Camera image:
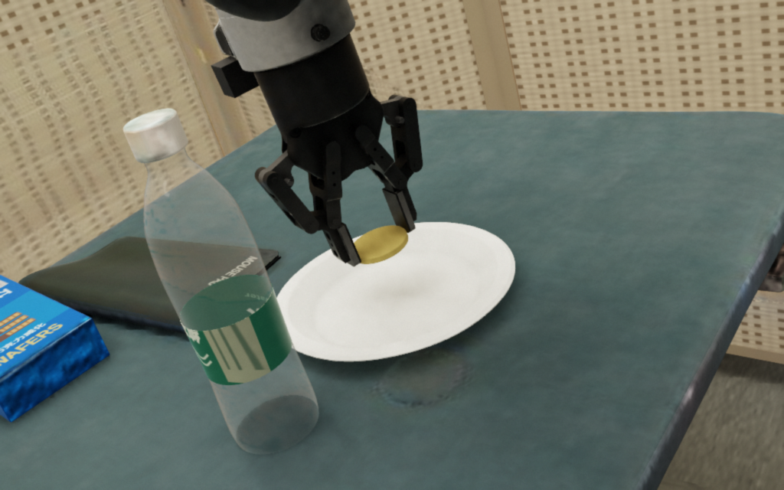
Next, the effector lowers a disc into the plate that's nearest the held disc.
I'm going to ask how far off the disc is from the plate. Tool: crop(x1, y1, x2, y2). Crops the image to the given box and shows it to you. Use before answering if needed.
crop(190, 80, 550, 440)
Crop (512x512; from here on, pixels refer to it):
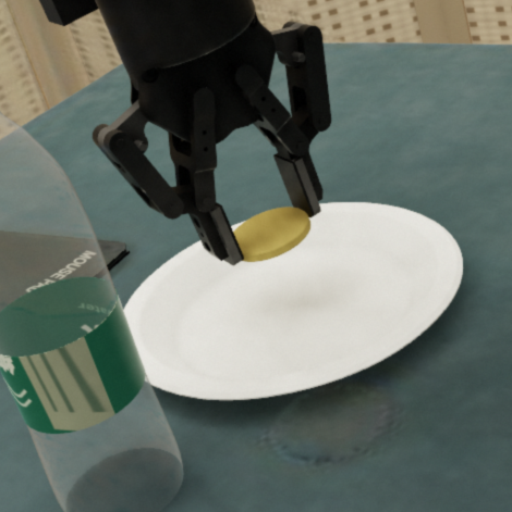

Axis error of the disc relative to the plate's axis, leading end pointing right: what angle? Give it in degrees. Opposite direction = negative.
6

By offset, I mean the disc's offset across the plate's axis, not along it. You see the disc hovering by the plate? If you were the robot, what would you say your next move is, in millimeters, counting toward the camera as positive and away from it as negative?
+8.4 mm
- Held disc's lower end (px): [271, 238]
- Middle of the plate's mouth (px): [286, 286]
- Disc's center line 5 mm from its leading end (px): [268, 230]
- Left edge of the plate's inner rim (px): [138, 327]
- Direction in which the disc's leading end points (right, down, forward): [0.33, 0.83, 0.46]
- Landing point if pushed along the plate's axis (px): [283, 279]
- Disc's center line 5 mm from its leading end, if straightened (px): [269, 230]
